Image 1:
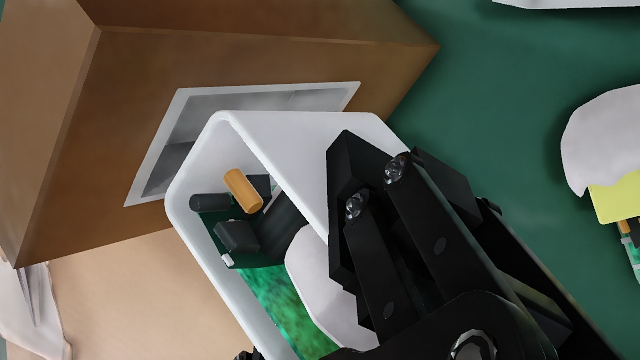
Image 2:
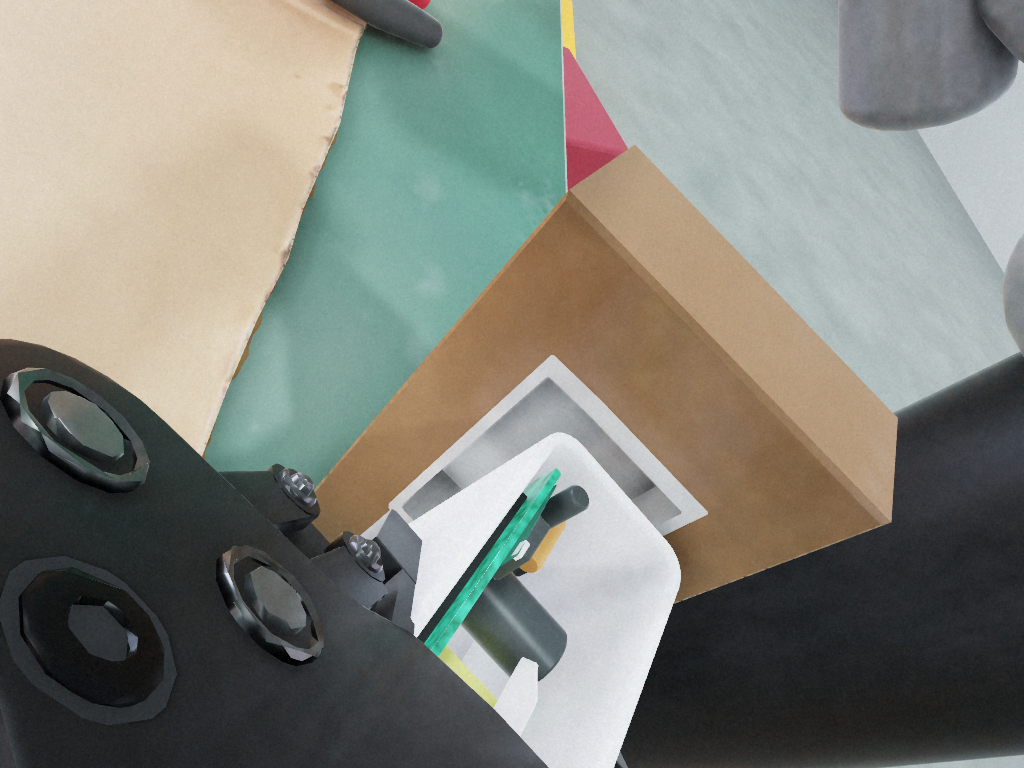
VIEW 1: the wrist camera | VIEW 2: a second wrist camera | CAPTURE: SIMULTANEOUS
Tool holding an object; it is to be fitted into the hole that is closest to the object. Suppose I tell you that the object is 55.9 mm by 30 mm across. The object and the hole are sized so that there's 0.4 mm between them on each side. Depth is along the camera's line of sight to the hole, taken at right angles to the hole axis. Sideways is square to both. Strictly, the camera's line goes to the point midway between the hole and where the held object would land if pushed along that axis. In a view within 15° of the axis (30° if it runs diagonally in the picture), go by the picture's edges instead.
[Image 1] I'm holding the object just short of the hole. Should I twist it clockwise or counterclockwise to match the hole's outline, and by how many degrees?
Counterclockwise, 4 degrees.

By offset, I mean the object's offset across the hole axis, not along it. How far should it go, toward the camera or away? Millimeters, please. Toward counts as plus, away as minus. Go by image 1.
-3 mm

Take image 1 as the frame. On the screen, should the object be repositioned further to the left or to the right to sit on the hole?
It should be repositioned further to the left.

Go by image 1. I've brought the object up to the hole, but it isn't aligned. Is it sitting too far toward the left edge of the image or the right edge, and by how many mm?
The right edge, 2 mm

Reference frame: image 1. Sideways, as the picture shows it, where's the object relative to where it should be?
Too far right
